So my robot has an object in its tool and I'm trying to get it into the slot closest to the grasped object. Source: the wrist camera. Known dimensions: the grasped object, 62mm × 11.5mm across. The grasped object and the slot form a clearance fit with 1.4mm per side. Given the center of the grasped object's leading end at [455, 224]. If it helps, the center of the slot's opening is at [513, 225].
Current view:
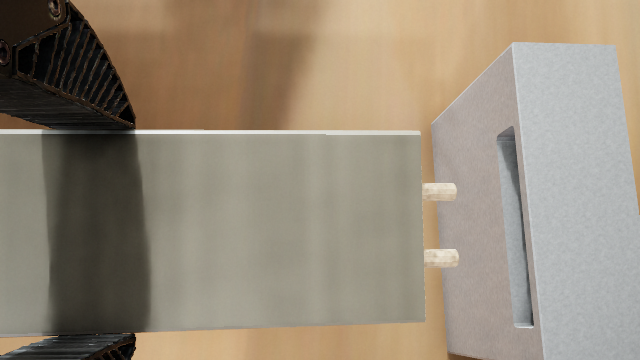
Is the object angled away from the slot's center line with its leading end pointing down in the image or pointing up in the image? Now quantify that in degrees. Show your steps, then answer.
Leading end at [455, 224]
50 mm back along its center line: [306, 227]
If it were straight, that would be at [306, 226]
The difference has a component of 0.5 px down in the image
At about 3.1 px/mm, that's 0.5 / 3.1 = 0.2 mm
Its back end leans asin(0.2 / 50) = 0° that way
So: 0°

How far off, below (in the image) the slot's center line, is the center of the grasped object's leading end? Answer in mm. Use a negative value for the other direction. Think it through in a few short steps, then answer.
Leading end at [455, 224], slot at [513, 225]
Gap along the axis ≈ 17.0 mm
Pushed straight in, it lands at [504, 224]
Its miss has a component of 1.6 px up in the image
Scale that way ≈ 3.03 px/mm
Offset = 1.6 / 3.03 = 0.5 mm
So: -0.5

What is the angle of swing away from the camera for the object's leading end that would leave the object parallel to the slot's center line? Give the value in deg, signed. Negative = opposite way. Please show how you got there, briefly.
If it were straight, the object would be seen about 70° from end-on
It's seen about 70° from end-on
Its back end leans 70 - 70 = 0°
So: 0

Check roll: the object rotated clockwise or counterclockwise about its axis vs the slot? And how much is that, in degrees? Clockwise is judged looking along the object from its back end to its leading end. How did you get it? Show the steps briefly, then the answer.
Across its leading end, its midline runs from [454, 183] to [457, 266]
Matched to the slot, that would run from [452, 184] to [459, 266]
So it's rolled about 8° clockwise
So: 8° clockwise

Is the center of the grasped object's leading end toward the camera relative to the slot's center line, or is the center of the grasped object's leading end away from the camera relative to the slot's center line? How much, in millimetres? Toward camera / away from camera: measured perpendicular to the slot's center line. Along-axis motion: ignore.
7.1 mm away

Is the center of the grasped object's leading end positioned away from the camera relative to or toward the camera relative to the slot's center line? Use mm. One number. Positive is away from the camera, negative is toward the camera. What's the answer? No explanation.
7.1
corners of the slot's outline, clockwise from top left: [495, 136], [513, 124], [534, 328], [513, 327]
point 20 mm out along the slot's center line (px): [454, 226]
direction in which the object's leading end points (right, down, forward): [0.99, -0.01, 0.12]
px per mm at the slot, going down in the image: 3.1
